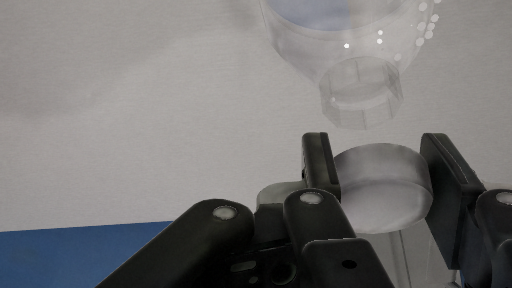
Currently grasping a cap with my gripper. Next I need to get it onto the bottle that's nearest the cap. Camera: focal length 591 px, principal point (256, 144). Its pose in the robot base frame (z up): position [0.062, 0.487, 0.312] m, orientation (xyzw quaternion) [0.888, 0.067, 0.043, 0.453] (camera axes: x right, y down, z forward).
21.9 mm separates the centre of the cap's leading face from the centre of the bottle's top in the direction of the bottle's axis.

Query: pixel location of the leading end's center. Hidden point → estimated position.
(373, 172)
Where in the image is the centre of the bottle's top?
(362, 106)
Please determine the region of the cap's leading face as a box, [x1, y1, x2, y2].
[321, 141, 427, 199]
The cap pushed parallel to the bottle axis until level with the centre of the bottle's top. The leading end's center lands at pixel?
(364, 112)
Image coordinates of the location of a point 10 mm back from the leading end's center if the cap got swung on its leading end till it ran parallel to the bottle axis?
(378, 203)
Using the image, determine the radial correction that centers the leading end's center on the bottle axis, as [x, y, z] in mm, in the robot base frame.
[-1.2, 2.3, 0.0]
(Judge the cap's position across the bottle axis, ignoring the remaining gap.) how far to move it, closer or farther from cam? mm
closer, 2.6 mm
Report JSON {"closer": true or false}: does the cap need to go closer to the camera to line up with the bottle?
{"closer": true}
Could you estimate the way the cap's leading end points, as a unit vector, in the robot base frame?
[0.03, -0.01, -1.00]
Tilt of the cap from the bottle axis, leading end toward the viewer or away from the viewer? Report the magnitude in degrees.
1° away
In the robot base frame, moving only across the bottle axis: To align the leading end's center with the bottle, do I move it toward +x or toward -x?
-x
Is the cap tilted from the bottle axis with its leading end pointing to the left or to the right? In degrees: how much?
1° right
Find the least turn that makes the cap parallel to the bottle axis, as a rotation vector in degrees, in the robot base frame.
[0, 2, 0]
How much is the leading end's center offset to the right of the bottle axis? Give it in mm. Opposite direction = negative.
0.2
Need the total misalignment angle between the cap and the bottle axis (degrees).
2
